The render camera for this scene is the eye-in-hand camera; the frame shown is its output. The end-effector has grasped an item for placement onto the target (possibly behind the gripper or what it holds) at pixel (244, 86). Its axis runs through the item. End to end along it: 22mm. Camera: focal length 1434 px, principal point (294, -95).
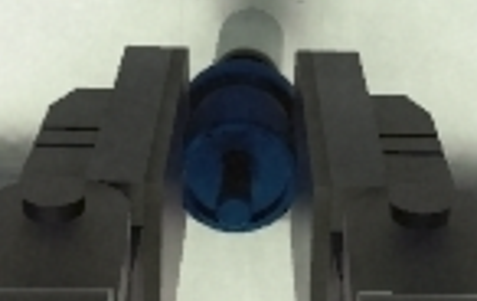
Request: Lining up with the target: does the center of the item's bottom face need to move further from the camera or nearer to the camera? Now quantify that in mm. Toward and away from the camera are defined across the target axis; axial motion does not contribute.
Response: 3 mm nearer
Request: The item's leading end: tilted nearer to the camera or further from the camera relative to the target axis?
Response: nearer
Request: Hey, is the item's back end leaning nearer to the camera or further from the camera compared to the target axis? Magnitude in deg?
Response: 4° further
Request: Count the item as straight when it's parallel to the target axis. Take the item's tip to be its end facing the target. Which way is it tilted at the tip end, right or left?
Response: left
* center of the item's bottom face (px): (241, 113)
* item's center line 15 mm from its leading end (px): (238, 176)
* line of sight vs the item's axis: 26°
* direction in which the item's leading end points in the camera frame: [-0.02, -0.30, 0.95]
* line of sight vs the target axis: 21°
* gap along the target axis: 2 mm
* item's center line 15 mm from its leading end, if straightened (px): (231, 166)
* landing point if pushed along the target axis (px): (242, 108)
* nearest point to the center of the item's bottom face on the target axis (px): (244, 91)
